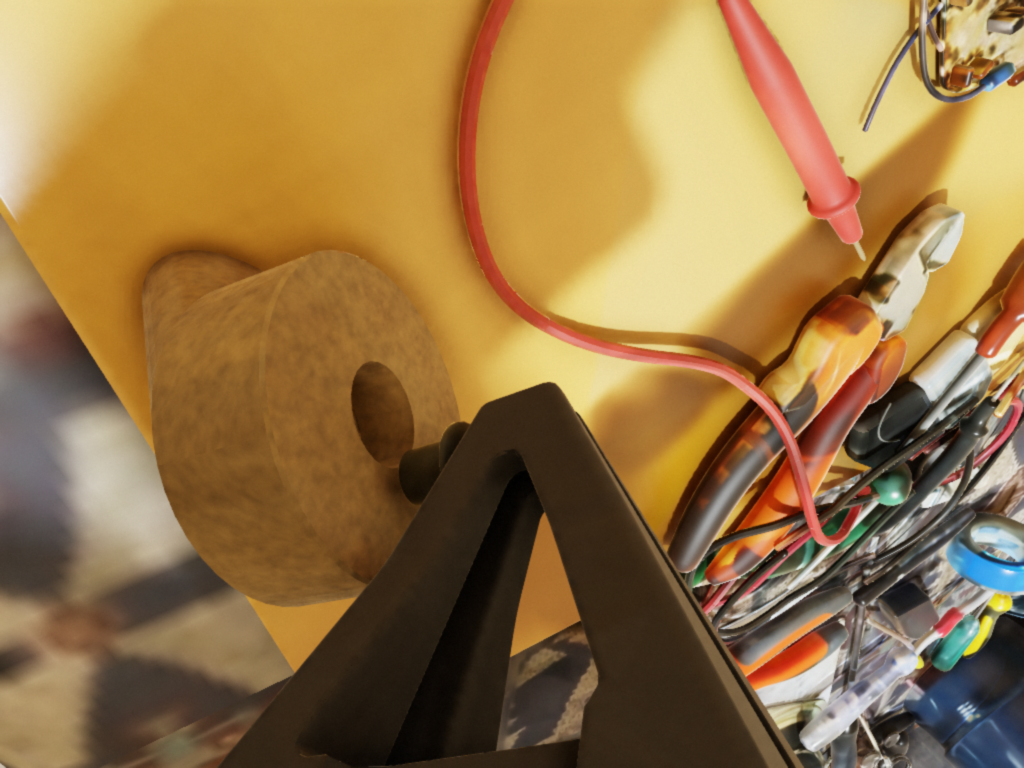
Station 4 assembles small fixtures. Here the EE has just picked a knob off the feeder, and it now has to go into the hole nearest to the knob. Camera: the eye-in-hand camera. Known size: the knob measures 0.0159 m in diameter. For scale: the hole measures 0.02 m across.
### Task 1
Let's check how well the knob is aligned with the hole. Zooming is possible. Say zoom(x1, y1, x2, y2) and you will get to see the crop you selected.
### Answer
zoom(180, 340, 580, 740)
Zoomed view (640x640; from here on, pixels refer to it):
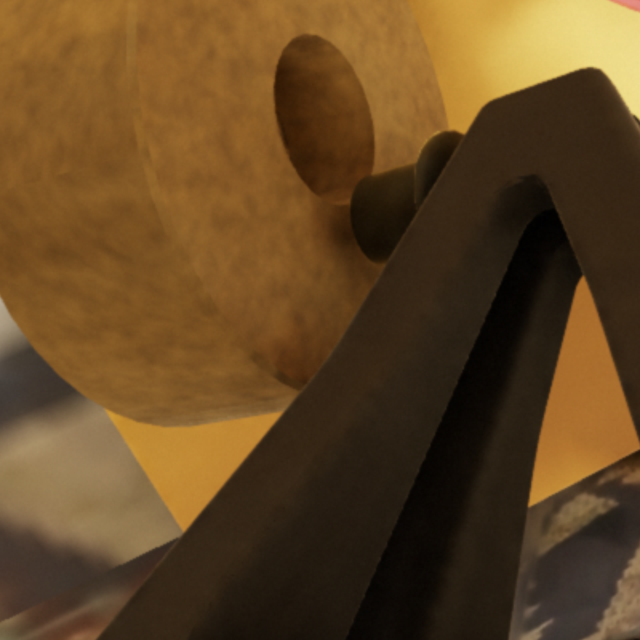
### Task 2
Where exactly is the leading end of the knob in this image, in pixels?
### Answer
(376, 220)
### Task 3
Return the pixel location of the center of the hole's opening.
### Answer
(327, 118)
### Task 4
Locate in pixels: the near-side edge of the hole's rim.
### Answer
(277, 126)
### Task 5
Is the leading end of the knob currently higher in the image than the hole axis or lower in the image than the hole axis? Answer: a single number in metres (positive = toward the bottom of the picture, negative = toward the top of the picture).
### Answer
+0.0126
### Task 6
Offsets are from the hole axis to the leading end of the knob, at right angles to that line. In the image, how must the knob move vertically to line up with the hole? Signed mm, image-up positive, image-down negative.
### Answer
+12.6 mm
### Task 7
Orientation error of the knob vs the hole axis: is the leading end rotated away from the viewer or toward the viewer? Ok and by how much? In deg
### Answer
away, 5 degrees
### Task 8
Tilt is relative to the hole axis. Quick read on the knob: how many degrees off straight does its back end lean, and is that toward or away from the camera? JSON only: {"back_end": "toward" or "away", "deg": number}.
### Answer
{"back_end": "toward", "deg": 5}
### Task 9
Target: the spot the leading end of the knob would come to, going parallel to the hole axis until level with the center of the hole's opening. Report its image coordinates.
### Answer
(350, 226)
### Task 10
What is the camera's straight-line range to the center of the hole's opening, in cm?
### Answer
13.4 cm
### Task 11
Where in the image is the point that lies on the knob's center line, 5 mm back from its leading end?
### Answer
(412, 212)
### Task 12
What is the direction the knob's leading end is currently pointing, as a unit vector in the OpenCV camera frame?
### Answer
[-0.87, 0.24, 0.44]
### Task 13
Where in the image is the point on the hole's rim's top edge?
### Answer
(307, 33)
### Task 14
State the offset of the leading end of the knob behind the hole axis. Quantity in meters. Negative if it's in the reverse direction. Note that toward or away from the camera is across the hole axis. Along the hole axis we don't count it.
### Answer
-0.0006
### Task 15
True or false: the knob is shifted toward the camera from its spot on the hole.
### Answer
True
